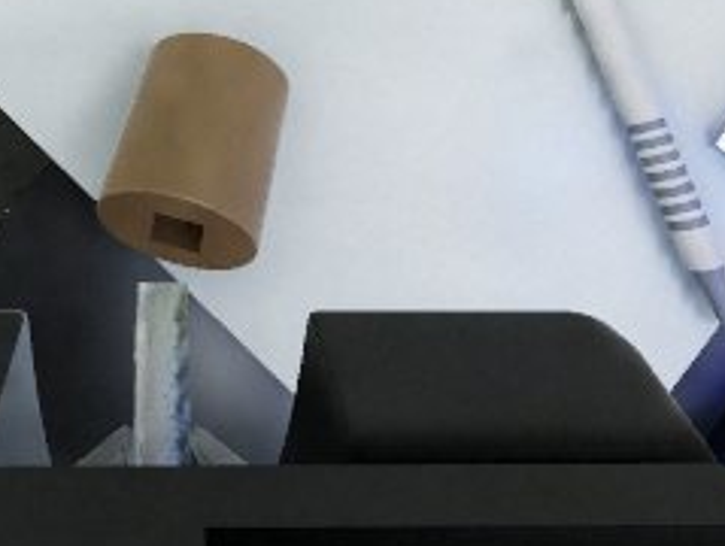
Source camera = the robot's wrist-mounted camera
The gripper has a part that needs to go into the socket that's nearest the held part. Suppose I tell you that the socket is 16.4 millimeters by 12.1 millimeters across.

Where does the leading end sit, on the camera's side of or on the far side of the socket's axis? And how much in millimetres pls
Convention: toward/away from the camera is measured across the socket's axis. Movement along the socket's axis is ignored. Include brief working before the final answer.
Leading end at (161, 295), socket at (175, 233)
Gap along the axis ≈ 14.5 mm
Pushed straight in, it lands at (179, 229)
Its miss has a component of 4.5 px towards the camera
Scale that way ≈ 1.78 px/mm
Offset = 4.5 / 1.78 = 2.5 mm
Final answer: 2.5 mm to the camera's side

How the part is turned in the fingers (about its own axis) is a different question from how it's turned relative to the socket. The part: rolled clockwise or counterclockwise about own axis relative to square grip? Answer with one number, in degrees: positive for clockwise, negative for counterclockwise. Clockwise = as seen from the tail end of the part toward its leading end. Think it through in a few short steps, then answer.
Across its leading end, its midline runs from (137, 295) to (185, 296)
Square in the fingers, that would run from (137, 295) to (185, 295)
So it's rolled about 2° clockwise
Final answer: +2

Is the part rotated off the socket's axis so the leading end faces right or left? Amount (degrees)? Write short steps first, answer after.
Leading end at (161, 295)
20 mm back along its center line: (160, 401)
If it were straight, that would be at (133, 400)
The difference has a component of 26.7 px right
At about 5.29 px/mm, that's 26.7 / 5.29 = 5.0 mm
Its tail end leans asin(5.0 / 20) = 14° that way, so its leading end points left
Final answer: 14° left

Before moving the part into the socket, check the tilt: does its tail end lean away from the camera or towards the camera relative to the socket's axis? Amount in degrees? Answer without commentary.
6° towards

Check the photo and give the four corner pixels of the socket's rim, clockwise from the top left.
(149, 210), (204, 225), (199, 254), (148, 240)

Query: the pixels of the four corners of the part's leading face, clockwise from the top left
(138, 280), (187, 281), (183, 309), (136, 308)

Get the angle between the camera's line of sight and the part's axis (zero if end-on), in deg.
68

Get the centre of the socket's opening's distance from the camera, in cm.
18.6 cm

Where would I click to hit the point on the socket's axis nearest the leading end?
(157, 298)
